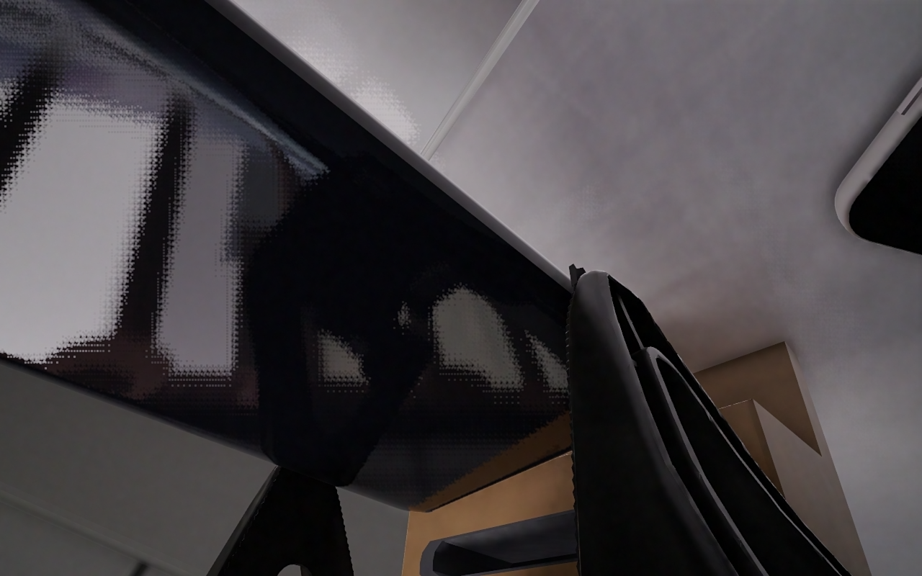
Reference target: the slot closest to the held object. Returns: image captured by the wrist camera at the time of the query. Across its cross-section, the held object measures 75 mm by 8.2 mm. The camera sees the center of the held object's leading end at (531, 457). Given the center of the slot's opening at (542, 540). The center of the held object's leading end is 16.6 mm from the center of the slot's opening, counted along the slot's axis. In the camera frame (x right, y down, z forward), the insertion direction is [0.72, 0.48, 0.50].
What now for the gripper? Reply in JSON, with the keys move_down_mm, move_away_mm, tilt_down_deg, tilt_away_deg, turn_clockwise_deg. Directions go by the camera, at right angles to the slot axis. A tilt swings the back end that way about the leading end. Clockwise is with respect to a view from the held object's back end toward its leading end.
{"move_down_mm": 15.2, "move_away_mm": 5.0, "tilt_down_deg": 1, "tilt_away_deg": 0, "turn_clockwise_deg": 6}

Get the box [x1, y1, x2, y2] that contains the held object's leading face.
[425, 377, 683, 517]

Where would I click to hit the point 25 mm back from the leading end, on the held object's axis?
(446, 413)

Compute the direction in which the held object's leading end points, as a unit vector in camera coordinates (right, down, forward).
[0.72, 0.49, 0.50]

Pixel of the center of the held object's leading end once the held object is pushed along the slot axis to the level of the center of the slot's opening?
(579, 480)

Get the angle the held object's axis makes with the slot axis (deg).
1
